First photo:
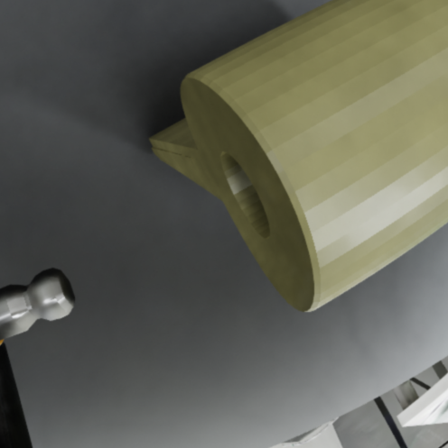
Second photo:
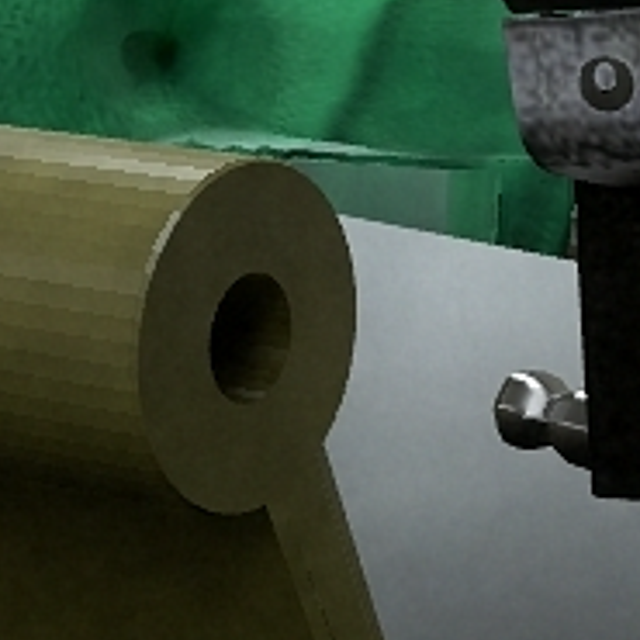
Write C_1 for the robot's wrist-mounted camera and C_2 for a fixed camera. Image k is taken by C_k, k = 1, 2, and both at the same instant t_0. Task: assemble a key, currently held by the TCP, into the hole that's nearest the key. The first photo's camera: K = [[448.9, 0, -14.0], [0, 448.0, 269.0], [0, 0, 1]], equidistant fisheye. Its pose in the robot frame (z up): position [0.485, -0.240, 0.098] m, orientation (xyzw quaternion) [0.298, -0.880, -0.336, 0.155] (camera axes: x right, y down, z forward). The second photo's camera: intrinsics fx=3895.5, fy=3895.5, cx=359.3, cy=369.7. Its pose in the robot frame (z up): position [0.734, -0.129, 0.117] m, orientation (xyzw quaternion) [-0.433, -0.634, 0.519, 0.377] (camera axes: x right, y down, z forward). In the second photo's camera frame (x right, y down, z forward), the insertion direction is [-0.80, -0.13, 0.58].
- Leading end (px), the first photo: (67, 287)
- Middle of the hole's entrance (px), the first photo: (245, 195)
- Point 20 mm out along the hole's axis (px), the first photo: (92, 277)
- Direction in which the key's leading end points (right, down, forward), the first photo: [0.83, -0.37, -0.41]
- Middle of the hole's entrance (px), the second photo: (250, 338)
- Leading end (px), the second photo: (509, 403)
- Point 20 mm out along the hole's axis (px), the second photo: (453, 369)
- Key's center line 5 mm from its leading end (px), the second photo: (562, 418)
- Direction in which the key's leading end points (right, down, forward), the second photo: [-0.79, -0.23, 0.57]
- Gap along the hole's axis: 23.9 mm
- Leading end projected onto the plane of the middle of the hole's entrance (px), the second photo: (267, 364)
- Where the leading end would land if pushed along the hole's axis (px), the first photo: (238, 196)

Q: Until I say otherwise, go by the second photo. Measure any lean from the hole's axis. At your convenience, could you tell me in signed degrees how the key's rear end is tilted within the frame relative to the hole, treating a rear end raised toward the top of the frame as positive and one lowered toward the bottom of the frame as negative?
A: -6°

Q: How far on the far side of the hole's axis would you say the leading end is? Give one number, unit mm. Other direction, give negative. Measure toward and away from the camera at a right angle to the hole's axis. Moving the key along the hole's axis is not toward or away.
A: 2.8

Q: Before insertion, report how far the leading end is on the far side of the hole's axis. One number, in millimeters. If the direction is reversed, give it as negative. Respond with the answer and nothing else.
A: 2.8

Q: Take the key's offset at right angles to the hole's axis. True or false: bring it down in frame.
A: False

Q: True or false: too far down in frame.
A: True

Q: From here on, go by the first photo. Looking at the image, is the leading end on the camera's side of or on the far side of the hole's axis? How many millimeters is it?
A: Far side, 3.3 mm

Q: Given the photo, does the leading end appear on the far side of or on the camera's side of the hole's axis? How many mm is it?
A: Far side, 3.3 mm
